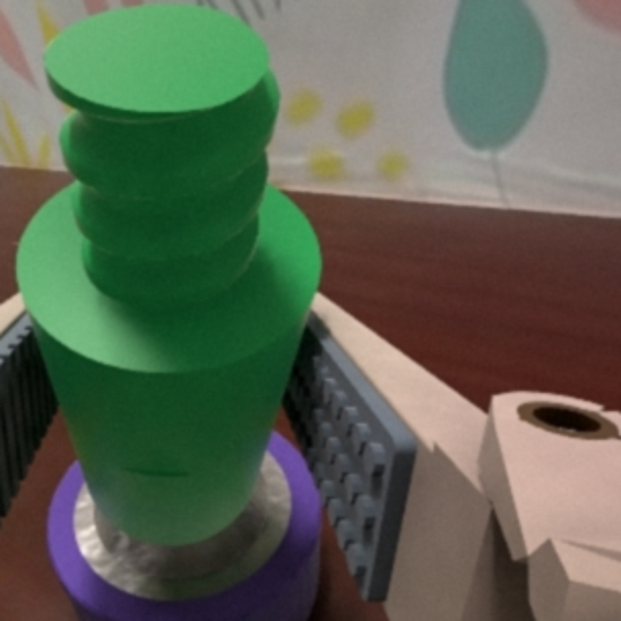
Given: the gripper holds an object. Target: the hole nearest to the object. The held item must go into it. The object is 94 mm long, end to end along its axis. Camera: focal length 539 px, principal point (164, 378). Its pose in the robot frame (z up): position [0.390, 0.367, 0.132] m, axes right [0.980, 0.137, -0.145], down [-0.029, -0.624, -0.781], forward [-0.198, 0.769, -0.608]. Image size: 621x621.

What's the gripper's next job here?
Swing the object's top 5 degrees left and 19 degrees farther from the camera, pivoting on its bottom. Shift the object 3.2 mm closer to the camera. Then guide it straight in.
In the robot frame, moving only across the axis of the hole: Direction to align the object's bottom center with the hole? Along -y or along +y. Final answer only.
-y
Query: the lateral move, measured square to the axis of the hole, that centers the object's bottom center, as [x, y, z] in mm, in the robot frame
[1.1, -3.0, 0.0]
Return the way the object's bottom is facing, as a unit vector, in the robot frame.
[-0.16, 0.29, -0.94]
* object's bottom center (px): (170, 458)
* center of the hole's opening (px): (180, 498)
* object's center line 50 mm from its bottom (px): (169, 326)
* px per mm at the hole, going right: 4.0
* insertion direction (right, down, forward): [0.15, 0.78, 0.61]
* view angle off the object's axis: 26 degrees
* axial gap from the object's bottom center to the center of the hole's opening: 11.3 mm
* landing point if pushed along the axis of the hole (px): (177, 489)
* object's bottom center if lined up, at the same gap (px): (173, 467)
